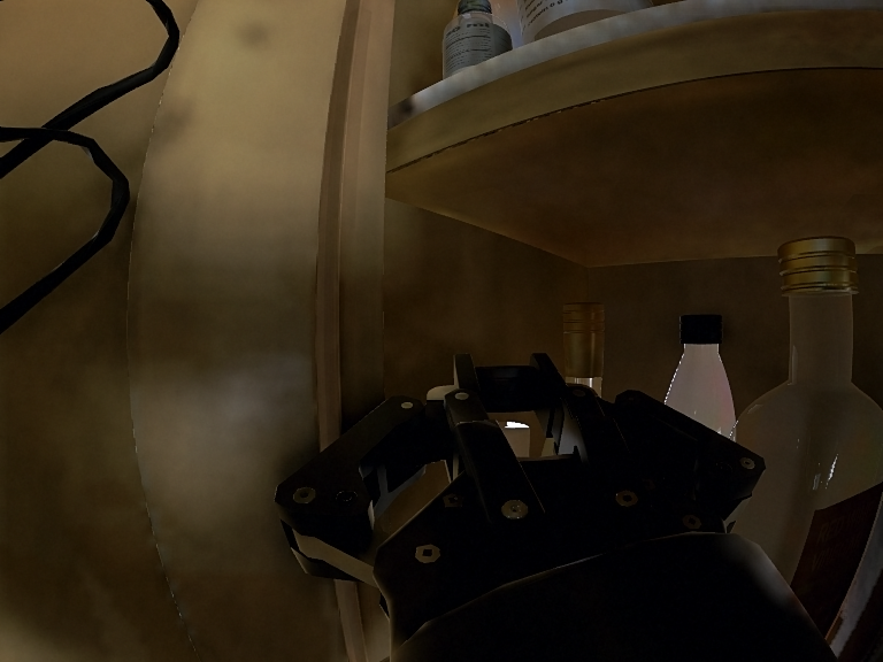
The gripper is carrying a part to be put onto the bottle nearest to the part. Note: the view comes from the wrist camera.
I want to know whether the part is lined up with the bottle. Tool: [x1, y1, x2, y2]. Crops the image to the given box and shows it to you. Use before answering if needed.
[450, 340, 570, 460]
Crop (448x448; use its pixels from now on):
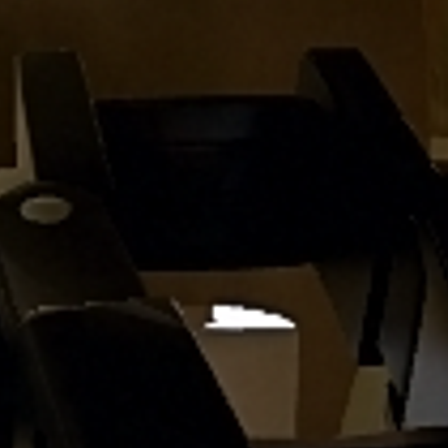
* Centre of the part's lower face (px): (197, 263)
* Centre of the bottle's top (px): (193, 331)
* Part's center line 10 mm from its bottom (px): (196, 177)
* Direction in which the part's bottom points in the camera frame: [0.00, 0.99, -0.14]
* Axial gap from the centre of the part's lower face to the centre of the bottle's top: 8.2 mm
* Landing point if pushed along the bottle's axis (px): (196, 331)
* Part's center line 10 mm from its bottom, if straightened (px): (198, 178)
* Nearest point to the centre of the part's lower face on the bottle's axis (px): (194, 263)
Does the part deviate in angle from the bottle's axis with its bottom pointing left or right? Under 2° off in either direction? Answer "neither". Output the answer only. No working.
neither
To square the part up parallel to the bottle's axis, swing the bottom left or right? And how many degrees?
1° left
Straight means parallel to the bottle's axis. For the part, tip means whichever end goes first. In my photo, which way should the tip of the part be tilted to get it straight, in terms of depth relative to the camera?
Away from the camera
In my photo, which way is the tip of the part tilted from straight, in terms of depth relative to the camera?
Toward the camera
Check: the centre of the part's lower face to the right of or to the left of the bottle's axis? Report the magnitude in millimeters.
0.3 mm right
